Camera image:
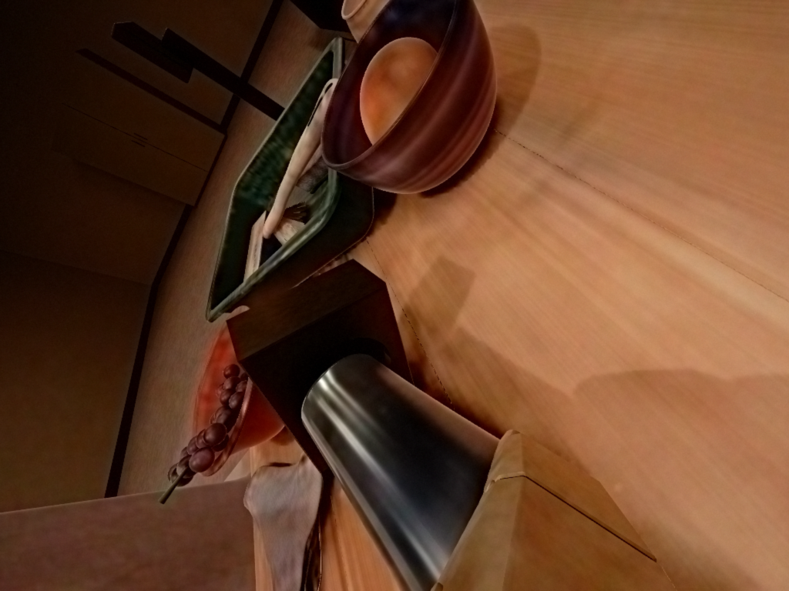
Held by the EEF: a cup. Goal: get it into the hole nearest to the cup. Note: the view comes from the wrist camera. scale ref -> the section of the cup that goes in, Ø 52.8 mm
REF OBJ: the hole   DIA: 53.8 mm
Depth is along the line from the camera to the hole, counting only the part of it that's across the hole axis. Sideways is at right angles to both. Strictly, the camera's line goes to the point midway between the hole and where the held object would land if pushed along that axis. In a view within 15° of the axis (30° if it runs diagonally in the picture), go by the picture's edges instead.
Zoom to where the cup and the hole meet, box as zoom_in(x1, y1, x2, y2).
zoom_in(220, 271, 540, 591)
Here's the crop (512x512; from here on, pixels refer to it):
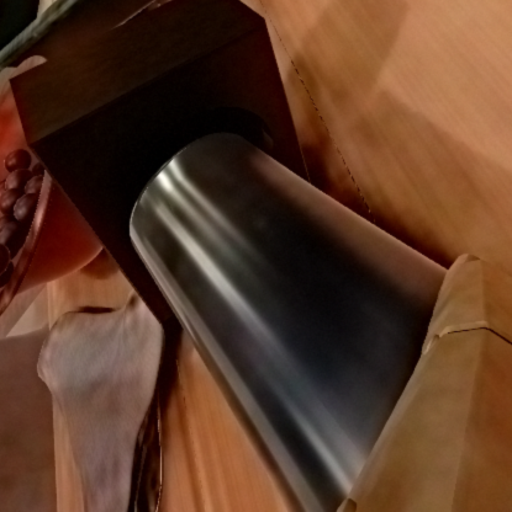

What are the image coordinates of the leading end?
(190, 189)

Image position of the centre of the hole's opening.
(209, 172)

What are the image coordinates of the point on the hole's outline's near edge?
(177, 124)

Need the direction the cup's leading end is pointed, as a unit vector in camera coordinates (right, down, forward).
[-0.69, -0.47, 0.55]

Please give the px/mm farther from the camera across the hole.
1.9

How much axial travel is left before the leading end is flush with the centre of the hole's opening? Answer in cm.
0.7 cm

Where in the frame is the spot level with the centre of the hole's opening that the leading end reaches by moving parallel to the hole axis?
(182, 176)

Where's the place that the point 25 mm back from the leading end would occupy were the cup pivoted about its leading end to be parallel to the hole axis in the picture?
(223, 241)

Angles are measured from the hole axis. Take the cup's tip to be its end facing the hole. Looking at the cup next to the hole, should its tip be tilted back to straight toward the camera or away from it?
Its tip should be tilted back away from the camera.

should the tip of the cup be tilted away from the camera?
yes

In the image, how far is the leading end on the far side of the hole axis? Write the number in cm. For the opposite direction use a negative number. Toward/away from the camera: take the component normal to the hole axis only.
-0.6

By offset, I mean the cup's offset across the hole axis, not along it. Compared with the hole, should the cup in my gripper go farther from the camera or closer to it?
It should go farther from the camera.

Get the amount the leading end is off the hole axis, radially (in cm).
1.0
